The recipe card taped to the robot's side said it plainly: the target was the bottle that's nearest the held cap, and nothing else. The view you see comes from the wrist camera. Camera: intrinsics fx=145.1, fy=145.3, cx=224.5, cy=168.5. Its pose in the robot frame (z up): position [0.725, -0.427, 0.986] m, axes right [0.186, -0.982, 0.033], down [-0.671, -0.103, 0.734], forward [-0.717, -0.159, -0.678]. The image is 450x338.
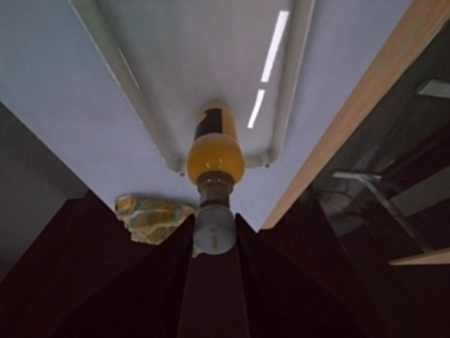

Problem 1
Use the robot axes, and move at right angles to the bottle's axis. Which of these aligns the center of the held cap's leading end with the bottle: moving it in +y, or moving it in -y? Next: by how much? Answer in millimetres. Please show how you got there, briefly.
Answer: Move right ≈ 0.0 mm, along [0.13, -0.99, 0.00]
Move away from the camera ≈ -5.7 mm, along [-0.99, -0.13, 0.00]
y: 0.0 × -0.99 + -5.7 × -0.13 = 0.7 mm
=> 0.7 mm +y

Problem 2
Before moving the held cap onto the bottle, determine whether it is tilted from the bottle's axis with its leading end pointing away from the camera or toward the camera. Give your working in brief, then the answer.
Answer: Leading end at (215, 220)
10 mm back along its center line: (214, 229)
If it were straight, that would be at (215, 232)
The difference has a component of 1.9 px toward the camera
At about 0.49 px/mm, that's 1.9 / 0.49 = 3.9 mm
Its rear end leans asin(3.9 / 10) = 23° that way, so its leading end points away from the camera
=> away

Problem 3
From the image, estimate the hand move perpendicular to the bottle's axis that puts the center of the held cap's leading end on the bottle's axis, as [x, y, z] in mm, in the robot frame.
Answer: [5.6, 0.8, 0.0]

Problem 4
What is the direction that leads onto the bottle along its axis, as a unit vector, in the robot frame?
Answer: [0.00, 0.00, -1.00]

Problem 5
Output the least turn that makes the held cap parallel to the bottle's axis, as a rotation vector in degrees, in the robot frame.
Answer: [3, -23, 0]

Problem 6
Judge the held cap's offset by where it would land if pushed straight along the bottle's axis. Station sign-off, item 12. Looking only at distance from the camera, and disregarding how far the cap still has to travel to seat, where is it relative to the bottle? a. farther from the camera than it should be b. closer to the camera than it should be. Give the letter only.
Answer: a

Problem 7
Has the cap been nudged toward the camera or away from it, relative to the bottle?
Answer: Away from it

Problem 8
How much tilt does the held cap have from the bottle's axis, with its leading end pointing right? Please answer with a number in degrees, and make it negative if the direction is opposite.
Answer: 0

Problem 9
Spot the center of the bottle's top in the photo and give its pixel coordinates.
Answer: (215, 206)

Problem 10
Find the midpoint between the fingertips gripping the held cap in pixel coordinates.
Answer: (215, 219)

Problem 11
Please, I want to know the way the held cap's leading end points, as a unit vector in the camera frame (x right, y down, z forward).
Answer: [-0.05, -0.41, 0.91]

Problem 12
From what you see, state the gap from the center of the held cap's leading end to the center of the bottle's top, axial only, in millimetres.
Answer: 8.8

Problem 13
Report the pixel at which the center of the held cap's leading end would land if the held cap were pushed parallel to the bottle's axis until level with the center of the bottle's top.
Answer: (215, 209)

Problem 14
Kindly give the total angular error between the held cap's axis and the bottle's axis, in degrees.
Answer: 23
